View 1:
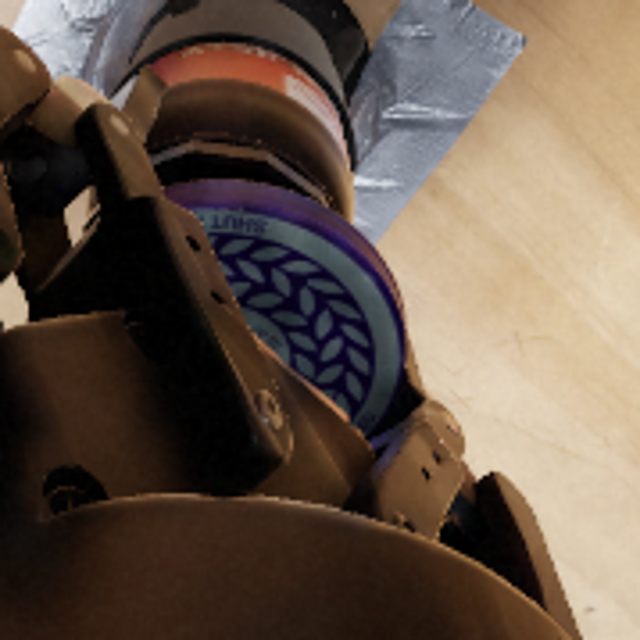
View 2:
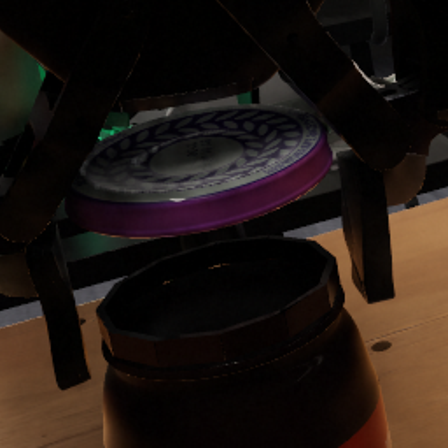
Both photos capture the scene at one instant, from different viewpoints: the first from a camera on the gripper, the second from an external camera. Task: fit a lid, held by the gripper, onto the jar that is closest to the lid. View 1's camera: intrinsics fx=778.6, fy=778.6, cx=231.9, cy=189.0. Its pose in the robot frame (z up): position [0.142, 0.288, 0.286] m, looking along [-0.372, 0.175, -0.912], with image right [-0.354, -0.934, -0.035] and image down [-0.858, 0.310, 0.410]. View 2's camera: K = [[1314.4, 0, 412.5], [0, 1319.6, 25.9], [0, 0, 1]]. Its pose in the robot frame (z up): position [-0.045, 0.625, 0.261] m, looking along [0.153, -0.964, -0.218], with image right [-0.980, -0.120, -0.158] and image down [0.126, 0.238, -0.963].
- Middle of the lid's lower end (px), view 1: (229, 334)
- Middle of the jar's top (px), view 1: (211, 276)
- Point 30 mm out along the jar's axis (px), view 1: (202, 358)
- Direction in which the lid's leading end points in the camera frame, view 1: [0.07, -0.45, 0.89]
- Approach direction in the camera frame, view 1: [0.03, -0.41, 0.91]
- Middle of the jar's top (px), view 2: (217, 283)
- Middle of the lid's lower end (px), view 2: (200, 179)
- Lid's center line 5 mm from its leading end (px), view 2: (197, 160)
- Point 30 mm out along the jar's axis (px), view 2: (194, 170)
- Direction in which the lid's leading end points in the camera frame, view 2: [0.13, 0.95, 0.27]
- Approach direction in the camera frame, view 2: [0.16, 0.96, 0.22]
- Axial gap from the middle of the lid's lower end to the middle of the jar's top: 25.7 mm
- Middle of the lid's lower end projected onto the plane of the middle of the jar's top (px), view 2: (220, 274)
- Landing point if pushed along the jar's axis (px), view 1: (233, 267)
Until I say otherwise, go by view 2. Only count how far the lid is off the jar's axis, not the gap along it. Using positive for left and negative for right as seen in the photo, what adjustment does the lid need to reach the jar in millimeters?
+1.2 mm
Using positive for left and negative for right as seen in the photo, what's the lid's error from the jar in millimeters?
-1.2 mm
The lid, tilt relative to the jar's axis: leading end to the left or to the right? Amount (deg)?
0.9 deg left
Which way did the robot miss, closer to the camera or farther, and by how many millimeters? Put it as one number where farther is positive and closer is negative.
+5.3 mm
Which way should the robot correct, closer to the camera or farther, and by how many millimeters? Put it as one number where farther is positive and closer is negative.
-5.3 mm
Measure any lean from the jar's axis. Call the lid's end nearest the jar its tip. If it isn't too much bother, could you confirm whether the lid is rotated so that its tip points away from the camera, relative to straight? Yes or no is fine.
Yes
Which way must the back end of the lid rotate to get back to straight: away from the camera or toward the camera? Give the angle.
Away from the camera, 3.4°
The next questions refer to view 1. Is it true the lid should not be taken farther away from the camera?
No
